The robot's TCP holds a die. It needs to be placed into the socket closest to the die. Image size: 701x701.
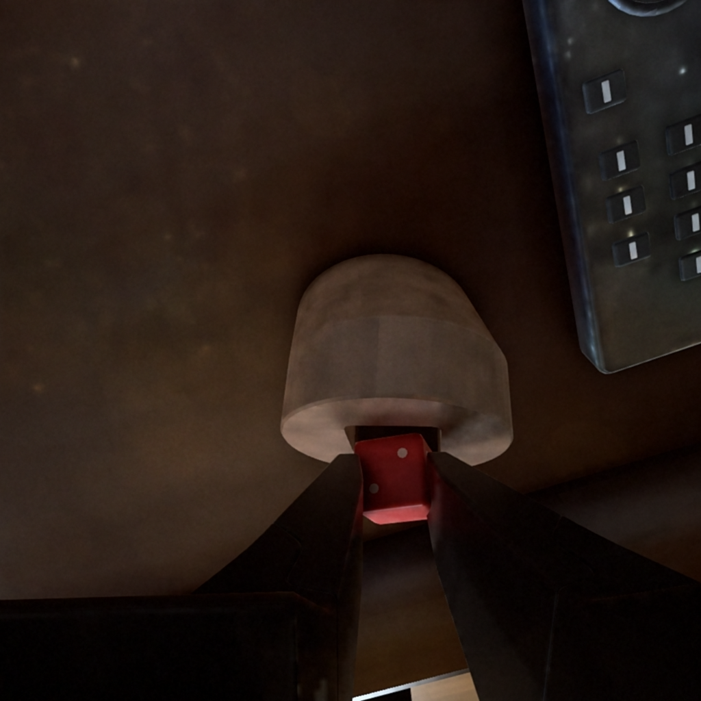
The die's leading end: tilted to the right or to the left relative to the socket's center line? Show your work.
Leading end at [394, 445]
10 mm back along its center line: [398, 494]
If it were straight, that would be at [393, 494]
The difference has a component of 5.5 px to the right
At about 5.13 px/mm, that's 5.5 / 5.13 = 1.1 mm
Its rear end leans asin(1.1 / 10) = 6° that way, so its leading end points to the left
Final answer: left
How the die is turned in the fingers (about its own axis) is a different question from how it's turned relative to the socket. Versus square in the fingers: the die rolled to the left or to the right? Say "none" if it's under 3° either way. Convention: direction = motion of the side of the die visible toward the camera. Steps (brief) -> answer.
Across its leading end, its midline runs from [361, 450] to [428, 440]
Square in the fingers, that would run from [360, 446] to [428, 444]
So it's rolled about 20° to the left
Final answer: left
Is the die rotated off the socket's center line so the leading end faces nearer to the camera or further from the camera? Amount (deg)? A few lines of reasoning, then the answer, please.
Leading end at [394, 445]
10 mm back along its center line: [398, 494]
If it were straight, that would be at [393, 494]
The difference has a component of 0.1 px nearer to the camera
At about 1.19 px/mm, that's 0.1 / 1.19 = 0.1 mm
Its rear end leans asin(0.1 / 10) = 1° that way, so its leading end points further from the camera
Final answer: 1° further
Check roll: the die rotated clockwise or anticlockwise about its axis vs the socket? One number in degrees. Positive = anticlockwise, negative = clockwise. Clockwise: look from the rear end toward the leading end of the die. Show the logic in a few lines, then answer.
Across its leading end, its midline runs from [361, 450] to [428, 440]
Matched to the socket, that would run from [360, 448] to [428, 442]
So it's rolled about 10° anticlockwise
Final answer: 10
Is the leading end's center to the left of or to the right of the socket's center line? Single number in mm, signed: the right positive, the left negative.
0.0
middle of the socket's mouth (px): [394, 441]
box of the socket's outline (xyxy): [341, 425, 441, 456]
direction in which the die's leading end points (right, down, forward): [-0.04, -0.87, 0.48]
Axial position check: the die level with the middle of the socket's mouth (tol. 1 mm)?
yes
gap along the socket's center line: 0.9 mm
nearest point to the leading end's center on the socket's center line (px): [394, 446]
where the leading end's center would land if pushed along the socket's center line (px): [394, 441]
